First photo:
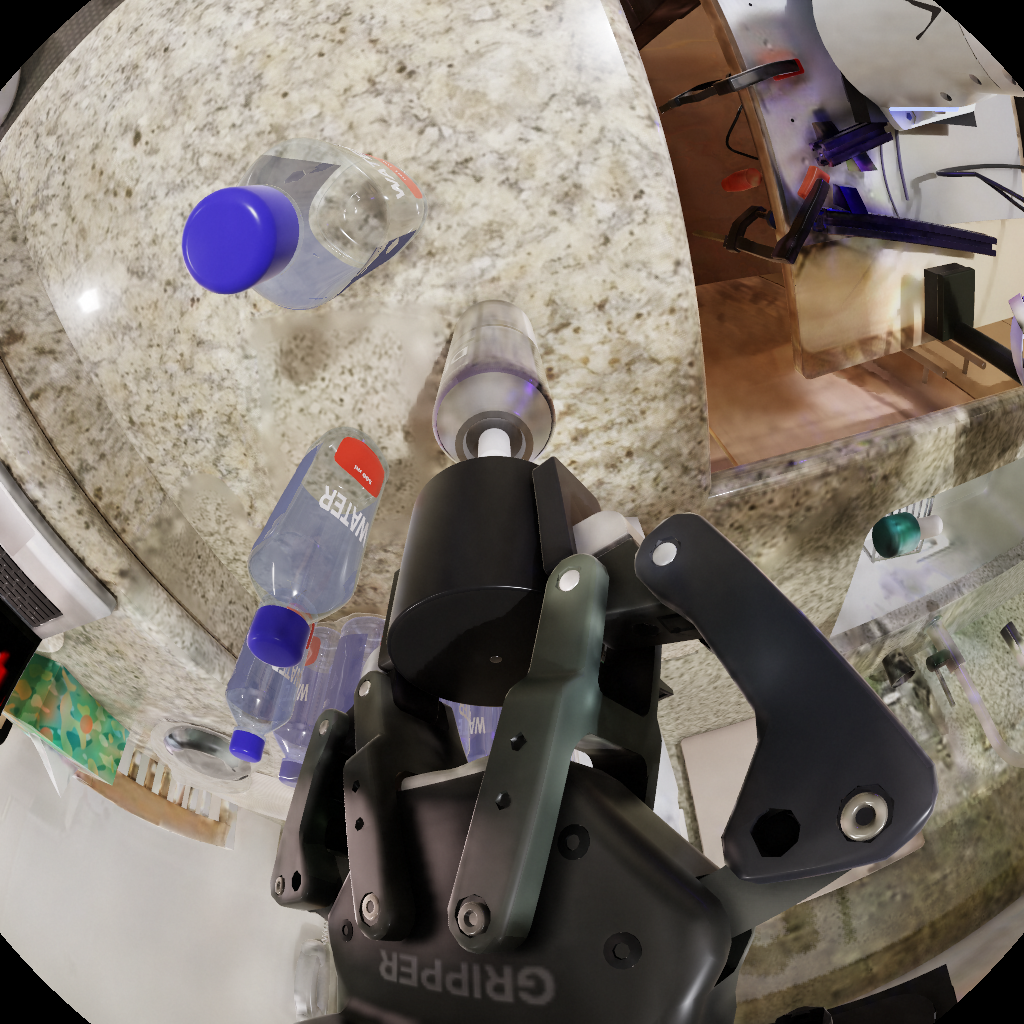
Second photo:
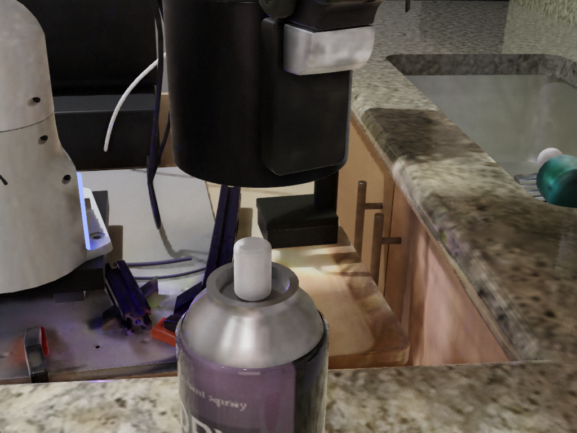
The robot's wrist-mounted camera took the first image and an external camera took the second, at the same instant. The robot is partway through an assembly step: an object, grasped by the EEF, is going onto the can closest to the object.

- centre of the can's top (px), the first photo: (494, 465)
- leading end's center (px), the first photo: (495, 527)
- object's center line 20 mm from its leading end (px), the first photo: (495, 574)
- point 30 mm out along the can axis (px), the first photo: (494, 520)
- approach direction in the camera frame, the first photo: [-0.04, -0.63, 0.78]
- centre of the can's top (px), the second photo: (252, 243)
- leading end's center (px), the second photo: (260, 153)
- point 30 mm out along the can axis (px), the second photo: (252, 154)
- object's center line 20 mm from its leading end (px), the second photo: (260, 86)
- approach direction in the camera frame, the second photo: [-0.02, 0.90, 0.43]
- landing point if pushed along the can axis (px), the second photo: (260, 244)
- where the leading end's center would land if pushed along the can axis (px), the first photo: (495, 471)

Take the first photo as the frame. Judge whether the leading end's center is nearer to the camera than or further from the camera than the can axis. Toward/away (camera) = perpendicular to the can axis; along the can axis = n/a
further

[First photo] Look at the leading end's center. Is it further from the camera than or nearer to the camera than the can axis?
further

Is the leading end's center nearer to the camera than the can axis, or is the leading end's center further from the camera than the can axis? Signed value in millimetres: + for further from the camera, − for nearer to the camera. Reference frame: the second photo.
-0.4
